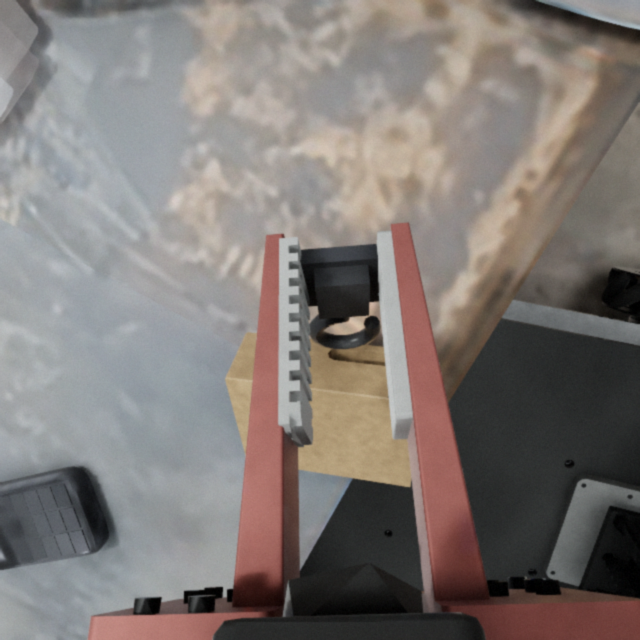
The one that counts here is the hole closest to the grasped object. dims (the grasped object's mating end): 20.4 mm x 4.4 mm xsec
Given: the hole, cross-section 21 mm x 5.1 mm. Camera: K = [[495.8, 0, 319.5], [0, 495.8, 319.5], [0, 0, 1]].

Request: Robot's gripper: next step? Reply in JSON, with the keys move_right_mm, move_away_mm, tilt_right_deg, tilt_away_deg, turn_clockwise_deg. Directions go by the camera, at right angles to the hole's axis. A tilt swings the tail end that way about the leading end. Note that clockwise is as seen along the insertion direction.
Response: {"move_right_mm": 5.1, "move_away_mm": 0.2, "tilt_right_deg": 0, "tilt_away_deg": 19, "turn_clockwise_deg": 13}

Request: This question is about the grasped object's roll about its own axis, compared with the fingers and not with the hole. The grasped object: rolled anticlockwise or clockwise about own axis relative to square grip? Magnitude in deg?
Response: Anticlockwise, 1 deg

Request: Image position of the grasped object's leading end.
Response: [345, 345]

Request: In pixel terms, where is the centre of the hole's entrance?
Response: [362, 357]

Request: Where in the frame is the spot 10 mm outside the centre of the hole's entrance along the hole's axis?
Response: [362, 333]

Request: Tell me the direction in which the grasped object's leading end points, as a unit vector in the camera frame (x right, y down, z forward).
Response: [0.07, 0.49, 0.87]

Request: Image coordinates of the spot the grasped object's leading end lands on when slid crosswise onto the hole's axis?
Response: [362, 344]

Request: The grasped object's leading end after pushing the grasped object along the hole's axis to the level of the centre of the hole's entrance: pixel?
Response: [345, 357]
